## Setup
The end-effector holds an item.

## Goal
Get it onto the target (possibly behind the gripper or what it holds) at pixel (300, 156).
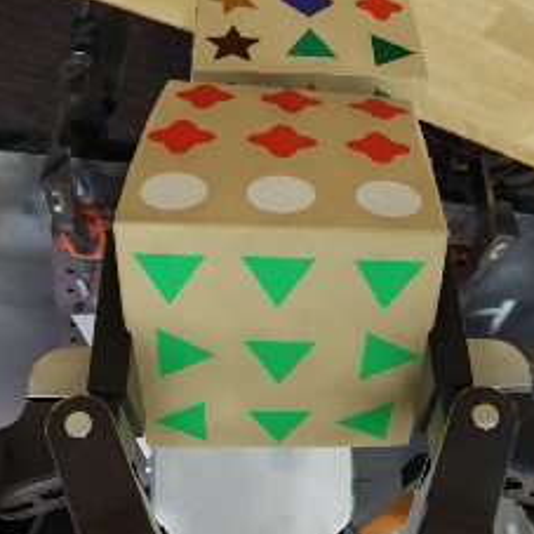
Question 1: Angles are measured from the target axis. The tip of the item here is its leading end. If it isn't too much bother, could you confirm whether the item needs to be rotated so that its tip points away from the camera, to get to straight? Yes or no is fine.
No
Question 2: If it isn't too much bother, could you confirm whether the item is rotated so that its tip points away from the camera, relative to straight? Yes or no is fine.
Yes
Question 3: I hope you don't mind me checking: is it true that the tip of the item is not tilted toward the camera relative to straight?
Yes
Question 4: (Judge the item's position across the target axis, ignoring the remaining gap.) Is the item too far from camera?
No
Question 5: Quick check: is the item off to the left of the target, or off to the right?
It's off to the left.
